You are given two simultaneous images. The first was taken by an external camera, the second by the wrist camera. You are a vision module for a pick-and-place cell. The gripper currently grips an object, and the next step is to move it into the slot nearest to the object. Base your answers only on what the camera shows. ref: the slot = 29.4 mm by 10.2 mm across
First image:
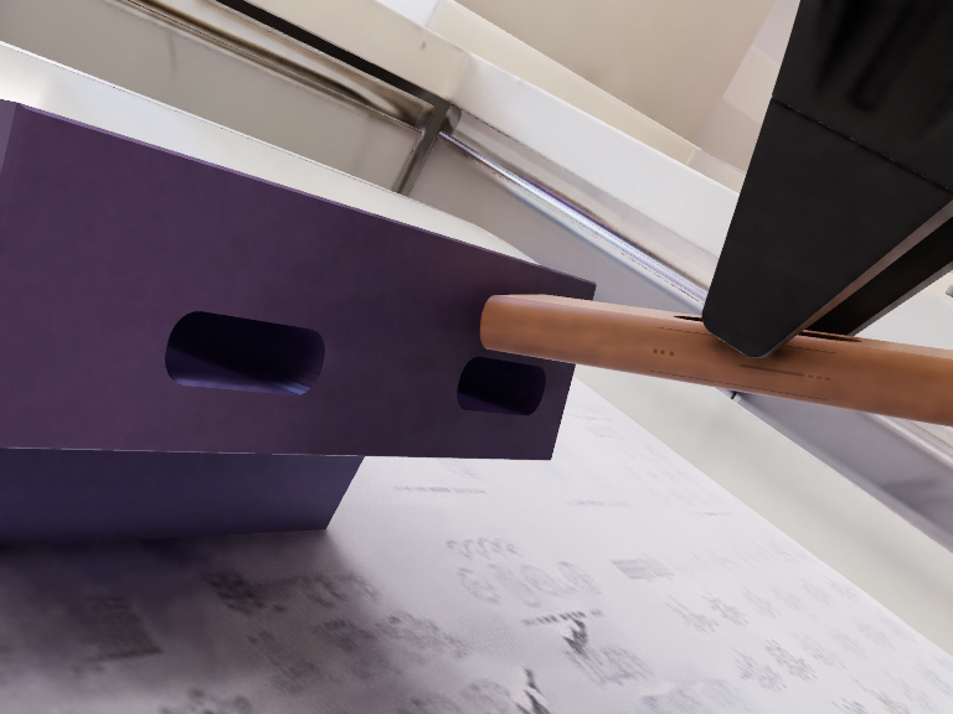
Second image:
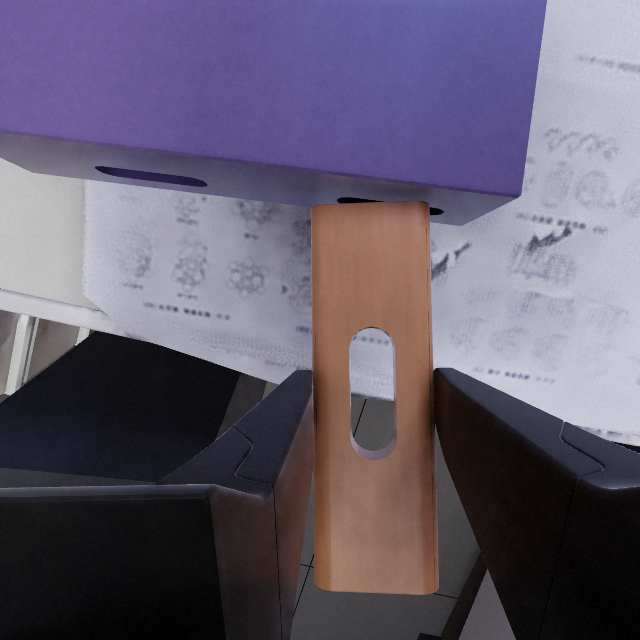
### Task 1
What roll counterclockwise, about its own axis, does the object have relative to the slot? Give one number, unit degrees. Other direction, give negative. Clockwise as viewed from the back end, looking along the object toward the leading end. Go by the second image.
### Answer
+7
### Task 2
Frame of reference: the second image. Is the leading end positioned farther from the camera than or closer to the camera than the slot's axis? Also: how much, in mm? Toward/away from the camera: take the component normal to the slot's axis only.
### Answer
closer, 14 mm
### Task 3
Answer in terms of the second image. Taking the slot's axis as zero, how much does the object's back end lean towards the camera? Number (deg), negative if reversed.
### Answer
+5
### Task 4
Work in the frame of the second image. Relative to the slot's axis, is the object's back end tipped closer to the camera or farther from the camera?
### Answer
closer
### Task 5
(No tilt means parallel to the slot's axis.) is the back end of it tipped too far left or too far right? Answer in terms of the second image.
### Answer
right
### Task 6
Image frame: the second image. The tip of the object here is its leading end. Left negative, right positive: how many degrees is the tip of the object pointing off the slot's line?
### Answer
-8°
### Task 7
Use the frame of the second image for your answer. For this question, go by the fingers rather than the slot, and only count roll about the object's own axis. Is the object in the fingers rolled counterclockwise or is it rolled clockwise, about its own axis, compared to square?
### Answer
counterclockwise
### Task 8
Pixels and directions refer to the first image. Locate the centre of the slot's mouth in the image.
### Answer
(503, 387)
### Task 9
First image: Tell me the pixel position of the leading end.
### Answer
(518, 320)
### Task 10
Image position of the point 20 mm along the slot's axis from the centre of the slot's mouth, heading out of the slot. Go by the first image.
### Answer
(592, 415)
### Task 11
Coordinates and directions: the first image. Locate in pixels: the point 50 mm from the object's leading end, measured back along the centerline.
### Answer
(794, 362)
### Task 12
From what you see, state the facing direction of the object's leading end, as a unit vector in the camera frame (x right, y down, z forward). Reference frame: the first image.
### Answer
[-0.87, -0.15, 0.47]
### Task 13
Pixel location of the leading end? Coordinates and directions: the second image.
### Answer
(369, 208)
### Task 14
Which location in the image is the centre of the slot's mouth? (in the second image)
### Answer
(390, 206)
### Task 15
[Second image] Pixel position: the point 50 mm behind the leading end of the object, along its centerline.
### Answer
(372, 414)
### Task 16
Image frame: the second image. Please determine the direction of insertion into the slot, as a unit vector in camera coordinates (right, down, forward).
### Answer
[0.12, -0.99, -0.04]
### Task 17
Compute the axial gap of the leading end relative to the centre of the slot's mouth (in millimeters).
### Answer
4 mm
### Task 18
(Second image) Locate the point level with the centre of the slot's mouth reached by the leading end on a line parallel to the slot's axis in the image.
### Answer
(371, 192)
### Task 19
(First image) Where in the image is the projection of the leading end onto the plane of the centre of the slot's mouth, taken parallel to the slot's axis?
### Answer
(500, 316)
